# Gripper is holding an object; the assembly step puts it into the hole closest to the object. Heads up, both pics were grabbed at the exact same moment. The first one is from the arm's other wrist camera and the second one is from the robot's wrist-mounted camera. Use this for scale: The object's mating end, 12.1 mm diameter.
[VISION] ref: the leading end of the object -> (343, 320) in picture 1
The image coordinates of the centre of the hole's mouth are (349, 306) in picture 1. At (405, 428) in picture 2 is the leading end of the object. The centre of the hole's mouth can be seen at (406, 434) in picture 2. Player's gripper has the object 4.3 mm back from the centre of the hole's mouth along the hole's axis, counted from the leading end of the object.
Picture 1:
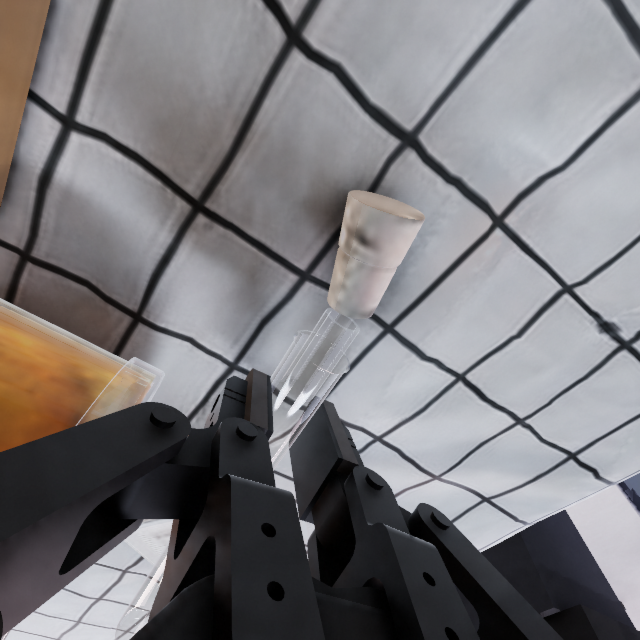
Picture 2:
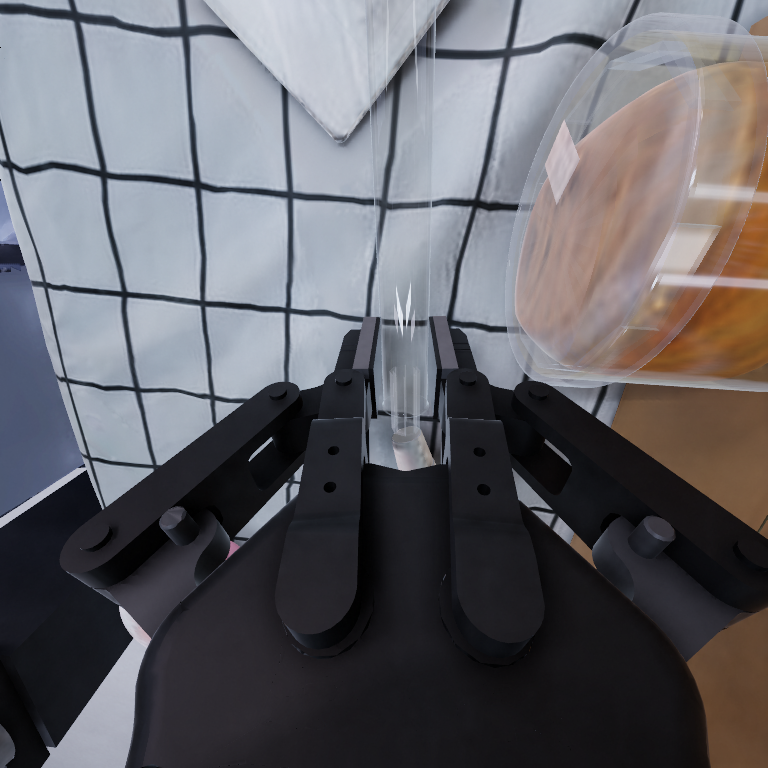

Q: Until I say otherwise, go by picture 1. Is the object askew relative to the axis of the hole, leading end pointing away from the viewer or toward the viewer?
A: away
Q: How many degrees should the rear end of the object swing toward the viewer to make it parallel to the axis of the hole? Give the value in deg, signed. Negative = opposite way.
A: -9
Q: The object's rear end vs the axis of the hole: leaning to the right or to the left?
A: left
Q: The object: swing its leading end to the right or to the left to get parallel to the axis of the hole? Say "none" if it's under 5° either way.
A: left
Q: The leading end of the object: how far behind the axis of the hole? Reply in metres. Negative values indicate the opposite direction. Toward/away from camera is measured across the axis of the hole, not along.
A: -0.002
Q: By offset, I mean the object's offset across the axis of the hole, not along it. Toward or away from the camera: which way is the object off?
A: Toward the camera
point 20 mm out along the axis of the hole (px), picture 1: (331, 356)
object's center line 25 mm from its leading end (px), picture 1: (303, 378)
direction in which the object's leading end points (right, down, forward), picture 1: [0.50, -0.79, -0.36]
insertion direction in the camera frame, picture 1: [0.26, -0.82, -0.50]
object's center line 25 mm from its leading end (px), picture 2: (405, 379)
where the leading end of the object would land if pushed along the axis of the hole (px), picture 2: (408, 435)
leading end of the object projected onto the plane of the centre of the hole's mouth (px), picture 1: (347, 308)
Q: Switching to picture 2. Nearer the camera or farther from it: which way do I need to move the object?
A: Farther from it.
